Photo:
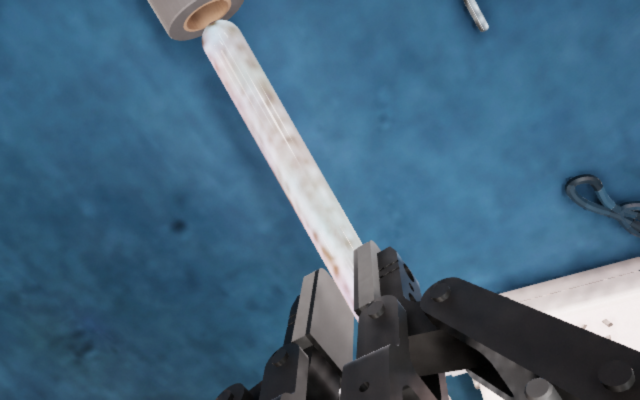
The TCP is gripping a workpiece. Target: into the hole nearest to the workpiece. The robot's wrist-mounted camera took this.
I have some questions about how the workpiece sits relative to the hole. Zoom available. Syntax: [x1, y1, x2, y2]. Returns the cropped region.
[150, 0, 340, 190]
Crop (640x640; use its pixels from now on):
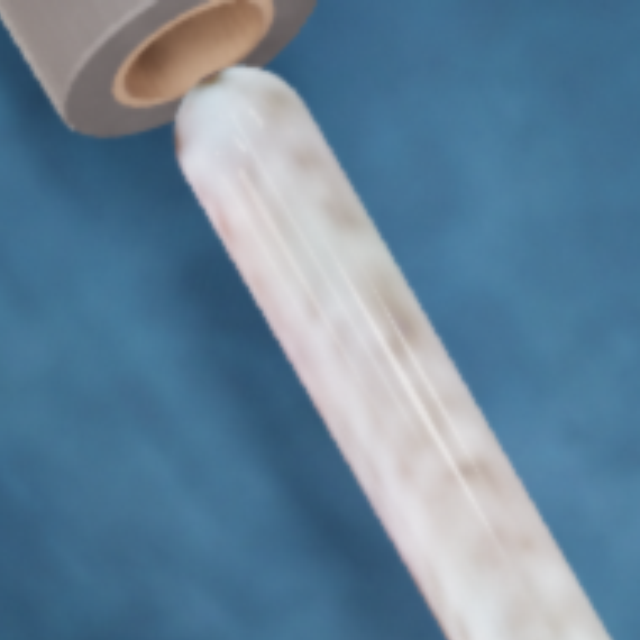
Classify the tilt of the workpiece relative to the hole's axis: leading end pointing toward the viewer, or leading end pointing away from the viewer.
away
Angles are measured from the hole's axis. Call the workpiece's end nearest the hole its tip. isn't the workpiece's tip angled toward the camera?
no
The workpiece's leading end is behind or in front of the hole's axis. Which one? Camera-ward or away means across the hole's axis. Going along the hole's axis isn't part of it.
behind
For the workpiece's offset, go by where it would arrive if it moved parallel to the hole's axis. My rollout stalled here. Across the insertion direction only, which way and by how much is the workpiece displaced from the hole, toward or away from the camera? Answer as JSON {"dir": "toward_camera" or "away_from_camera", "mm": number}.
{"dir": "away_from_camera", "mm": 2.8}
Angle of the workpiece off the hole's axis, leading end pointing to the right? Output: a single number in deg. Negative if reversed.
1
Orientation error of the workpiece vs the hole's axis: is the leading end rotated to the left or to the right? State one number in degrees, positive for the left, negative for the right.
-1
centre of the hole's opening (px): (194, 51)
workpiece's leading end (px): (211, 80)
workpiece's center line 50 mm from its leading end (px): (435, 474)
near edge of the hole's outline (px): (177, 23)
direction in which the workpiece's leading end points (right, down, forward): [-0.49, -0.87, 0.06]
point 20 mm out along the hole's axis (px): (290, 210)
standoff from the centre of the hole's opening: 2.6 mm
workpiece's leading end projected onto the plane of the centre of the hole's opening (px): (199, 60)
